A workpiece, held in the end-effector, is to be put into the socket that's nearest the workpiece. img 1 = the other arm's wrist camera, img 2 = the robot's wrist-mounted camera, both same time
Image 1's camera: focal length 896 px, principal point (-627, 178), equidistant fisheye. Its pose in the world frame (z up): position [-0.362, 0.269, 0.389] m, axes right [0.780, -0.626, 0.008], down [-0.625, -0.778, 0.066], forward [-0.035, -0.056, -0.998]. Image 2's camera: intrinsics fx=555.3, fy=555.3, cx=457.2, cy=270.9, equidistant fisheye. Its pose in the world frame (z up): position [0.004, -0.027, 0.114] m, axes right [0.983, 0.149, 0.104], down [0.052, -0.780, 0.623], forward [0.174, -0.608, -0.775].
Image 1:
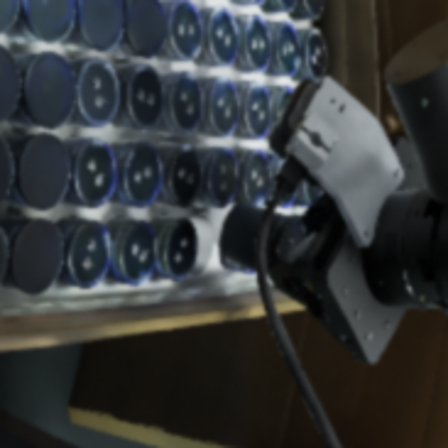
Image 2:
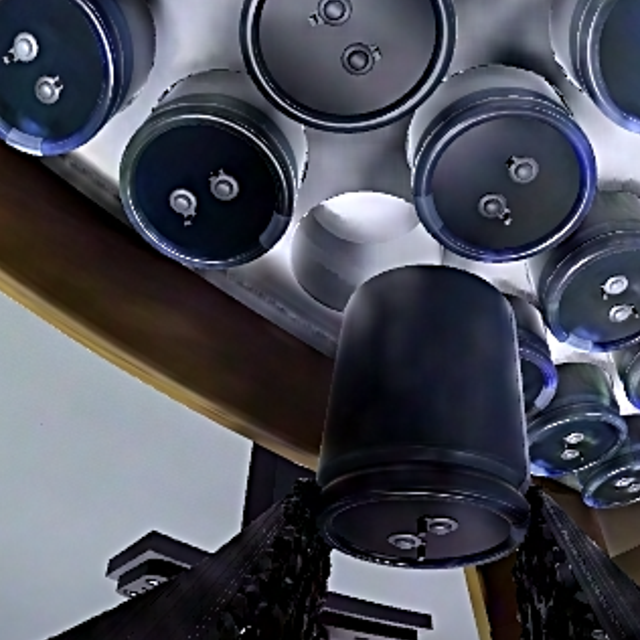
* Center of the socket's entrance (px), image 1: (198, 244)
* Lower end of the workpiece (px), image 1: (235, 232)
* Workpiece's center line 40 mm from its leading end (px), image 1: (280, 246)
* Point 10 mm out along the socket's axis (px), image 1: (209, 246)
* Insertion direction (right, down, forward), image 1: [-0.01, -0.07, 1.00]
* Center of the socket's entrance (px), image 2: (365, 259)
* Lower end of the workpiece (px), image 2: (429, 324)
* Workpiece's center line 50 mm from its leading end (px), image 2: (422, 538)
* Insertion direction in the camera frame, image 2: [-0.10, -0.62, 0.77]
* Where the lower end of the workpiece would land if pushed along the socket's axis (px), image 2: (423, 257)
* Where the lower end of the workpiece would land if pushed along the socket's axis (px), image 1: (208, 227)
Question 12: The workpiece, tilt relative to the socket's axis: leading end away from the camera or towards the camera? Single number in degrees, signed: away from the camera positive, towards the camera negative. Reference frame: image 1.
1
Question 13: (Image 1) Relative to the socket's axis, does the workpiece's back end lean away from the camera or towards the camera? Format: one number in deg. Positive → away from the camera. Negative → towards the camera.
-1
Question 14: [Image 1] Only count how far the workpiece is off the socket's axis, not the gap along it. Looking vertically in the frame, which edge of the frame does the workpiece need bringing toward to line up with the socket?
The bottom edge
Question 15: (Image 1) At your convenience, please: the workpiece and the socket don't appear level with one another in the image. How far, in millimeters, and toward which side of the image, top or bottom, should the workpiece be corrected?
Toward the bottom, 11 mm
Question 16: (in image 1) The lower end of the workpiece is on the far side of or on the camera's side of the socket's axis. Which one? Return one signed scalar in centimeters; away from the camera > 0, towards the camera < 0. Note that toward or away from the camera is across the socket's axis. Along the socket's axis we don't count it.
0.9
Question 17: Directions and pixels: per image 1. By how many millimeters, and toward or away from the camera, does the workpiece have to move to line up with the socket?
9 mm toward the camera.
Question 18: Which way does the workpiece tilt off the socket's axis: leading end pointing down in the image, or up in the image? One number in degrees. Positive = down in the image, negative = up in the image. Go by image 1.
-6
